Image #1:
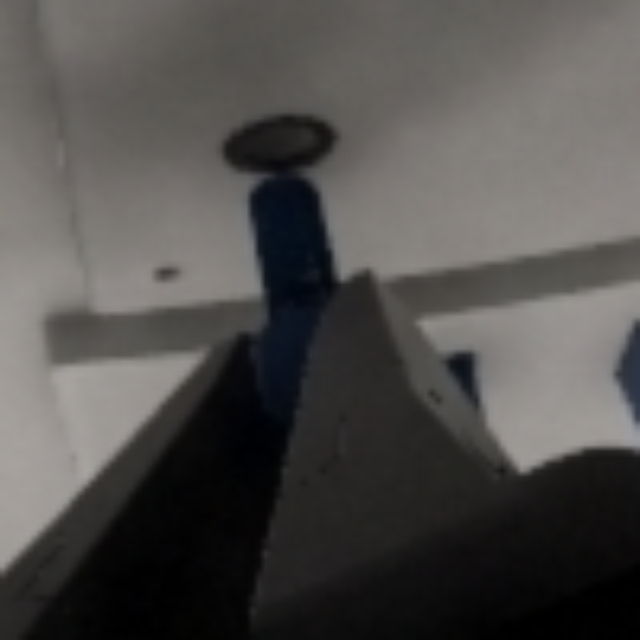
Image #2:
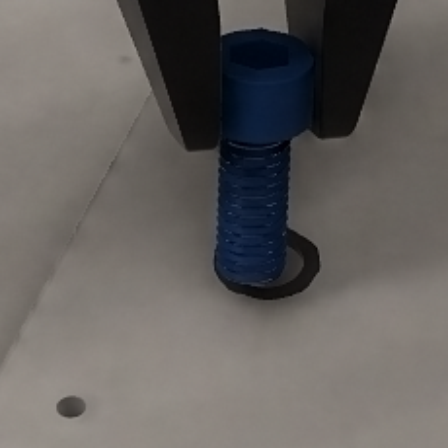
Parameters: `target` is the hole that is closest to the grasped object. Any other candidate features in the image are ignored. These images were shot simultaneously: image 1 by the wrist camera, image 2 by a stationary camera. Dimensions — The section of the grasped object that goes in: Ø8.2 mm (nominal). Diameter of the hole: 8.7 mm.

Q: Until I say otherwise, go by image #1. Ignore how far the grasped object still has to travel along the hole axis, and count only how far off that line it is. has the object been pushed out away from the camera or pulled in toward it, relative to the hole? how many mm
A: pushed out away from the camera, 5 mm
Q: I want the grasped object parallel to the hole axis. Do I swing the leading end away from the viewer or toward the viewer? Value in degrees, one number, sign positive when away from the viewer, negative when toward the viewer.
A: -12
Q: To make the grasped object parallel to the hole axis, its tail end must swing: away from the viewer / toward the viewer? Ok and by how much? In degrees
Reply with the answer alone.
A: 12° away
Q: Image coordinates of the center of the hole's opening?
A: (279, 145)
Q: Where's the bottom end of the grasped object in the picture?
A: (283, 197)
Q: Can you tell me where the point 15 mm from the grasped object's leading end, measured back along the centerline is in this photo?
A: (304, 299)
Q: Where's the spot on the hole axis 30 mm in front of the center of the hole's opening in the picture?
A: (325, 386)
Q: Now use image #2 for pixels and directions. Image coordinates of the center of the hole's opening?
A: (266, 261)
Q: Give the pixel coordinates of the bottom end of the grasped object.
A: (250, 268)
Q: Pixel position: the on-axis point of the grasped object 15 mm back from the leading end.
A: (255, 158)
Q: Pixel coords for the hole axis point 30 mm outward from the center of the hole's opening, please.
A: (261, 69)
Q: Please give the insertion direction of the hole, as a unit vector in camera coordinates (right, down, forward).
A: [0.02, 0.75, 0.66]
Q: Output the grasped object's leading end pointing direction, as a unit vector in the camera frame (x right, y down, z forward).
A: [-0.04, 0.86, 0.50]
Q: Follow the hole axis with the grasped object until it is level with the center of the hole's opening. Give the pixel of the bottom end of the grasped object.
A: (251, 291)
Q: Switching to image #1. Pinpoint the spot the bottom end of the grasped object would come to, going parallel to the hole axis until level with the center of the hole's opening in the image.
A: (277, 169)
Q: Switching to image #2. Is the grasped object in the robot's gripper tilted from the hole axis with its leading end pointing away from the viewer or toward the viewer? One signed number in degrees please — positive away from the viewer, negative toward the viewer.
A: -11
